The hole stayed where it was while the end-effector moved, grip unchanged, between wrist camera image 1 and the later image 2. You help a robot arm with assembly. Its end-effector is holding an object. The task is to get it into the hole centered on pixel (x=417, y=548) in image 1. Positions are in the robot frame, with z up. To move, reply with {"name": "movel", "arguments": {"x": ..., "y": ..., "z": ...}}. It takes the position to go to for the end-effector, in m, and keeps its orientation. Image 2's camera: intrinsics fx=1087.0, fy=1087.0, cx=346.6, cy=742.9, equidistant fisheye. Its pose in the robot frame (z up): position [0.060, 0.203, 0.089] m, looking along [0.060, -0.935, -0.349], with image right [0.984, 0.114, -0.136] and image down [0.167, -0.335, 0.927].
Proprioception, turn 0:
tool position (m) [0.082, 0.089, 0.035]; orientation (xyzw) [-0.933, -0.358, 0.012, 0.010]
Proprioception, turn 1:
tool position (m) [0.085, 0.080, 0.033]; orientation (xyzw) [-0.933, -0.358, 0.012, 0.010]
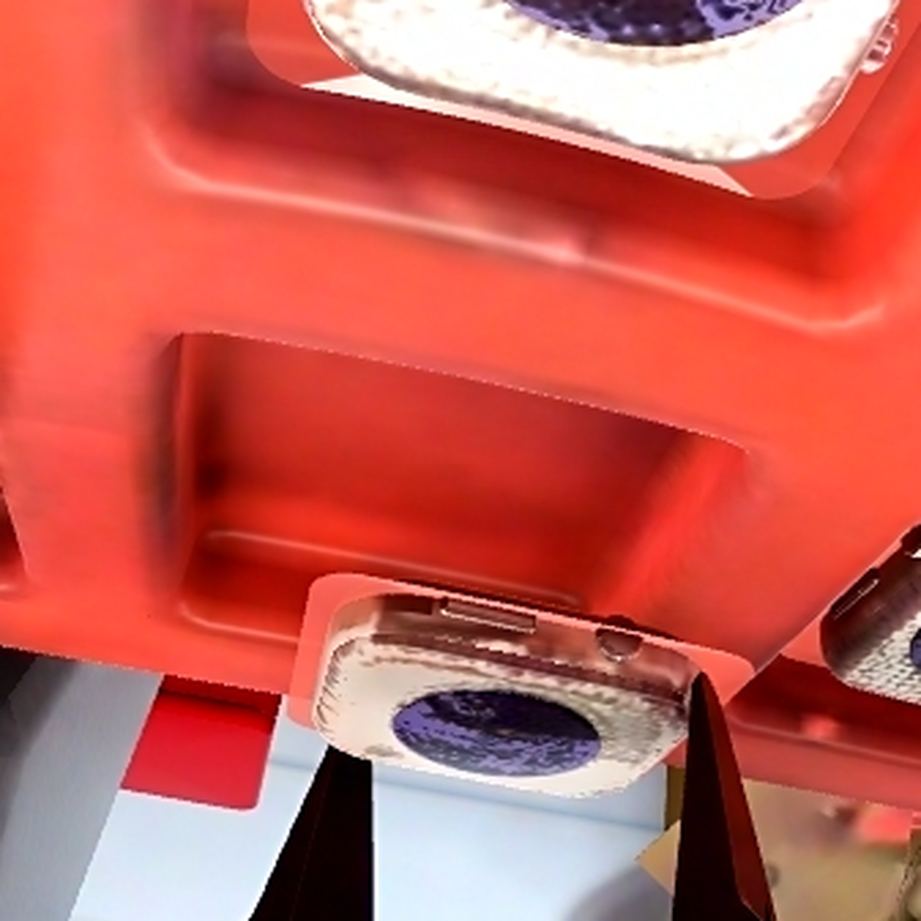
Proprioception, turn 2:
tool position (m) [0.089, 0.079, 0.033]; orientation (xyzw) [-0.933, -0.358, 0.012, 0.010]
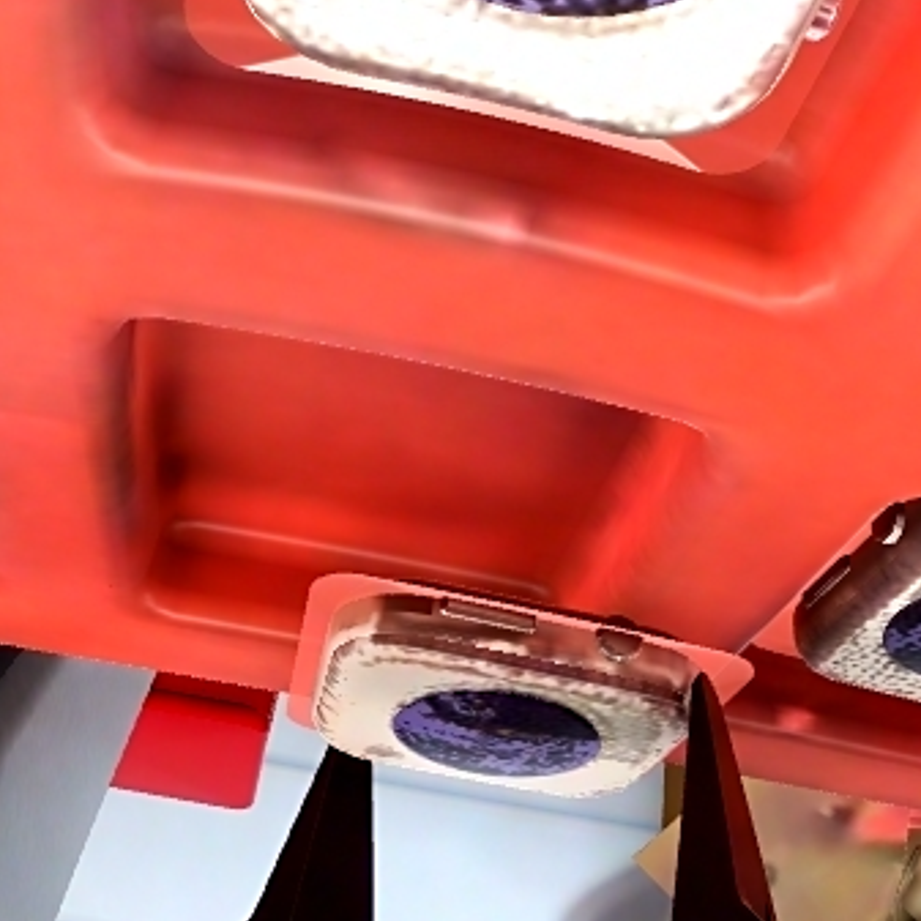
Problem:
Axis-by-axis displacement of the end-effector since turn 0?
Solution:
[0.007, -0.010, -0.002]

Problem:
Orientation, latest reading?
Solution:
[-0.933, -0.358, 0.012, 0.010]

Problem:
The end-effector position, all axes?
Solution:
[0.089, 0.079, 0.033]

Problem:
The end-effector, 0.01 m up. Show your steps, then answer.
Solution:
Now at [0.089, 0.079, 0.033]
Move by [0.000, 0.000, 0.010]
x: 0.089 + 0.000 = 0.089
y: 0.079 + 0.000 = 0.079
z: 0.033 + 0.010 = 0.043
=> {"name": "movel", "arguments": {"x": 0.089, "y": 0.079, "z": 0.043}}
